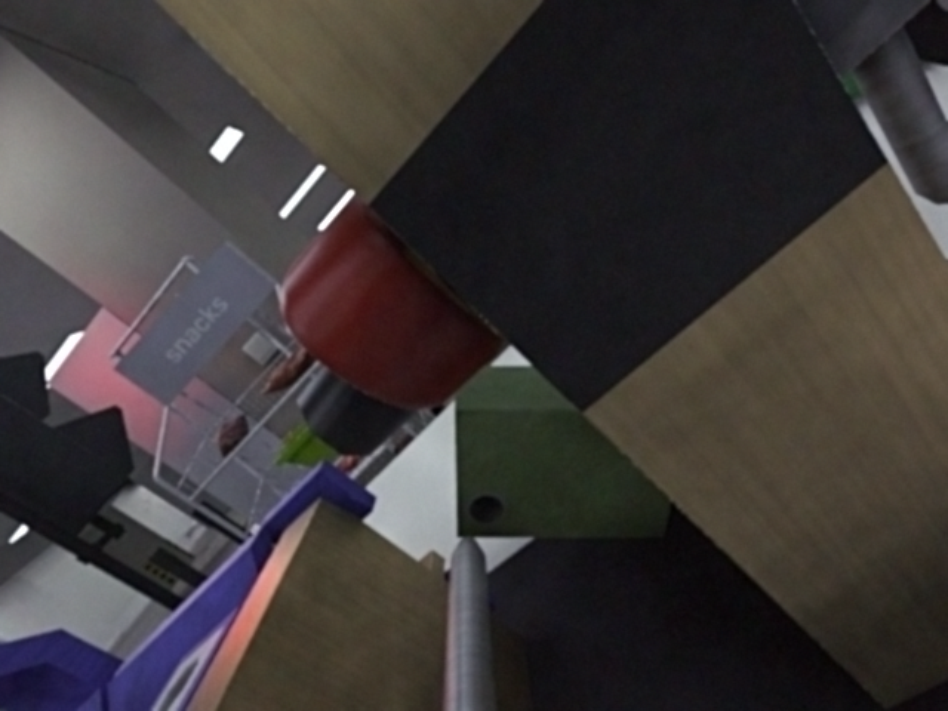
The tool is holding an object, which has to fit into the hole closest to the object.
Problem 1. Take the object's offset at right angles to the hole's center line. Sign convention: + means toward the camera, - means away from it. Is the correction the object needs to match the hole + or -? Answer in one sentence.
The correction is -.
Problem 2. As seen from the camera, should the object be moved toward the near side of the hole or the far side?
far
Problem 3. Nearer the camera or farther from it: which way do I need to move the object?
Farther from it.
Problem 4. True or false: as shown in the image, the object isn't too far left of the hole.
False
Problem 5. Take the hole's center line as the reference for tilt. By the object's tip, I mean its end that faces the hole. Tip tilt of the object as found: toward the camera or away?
As found, the tip is tilted 9° away from the camera.
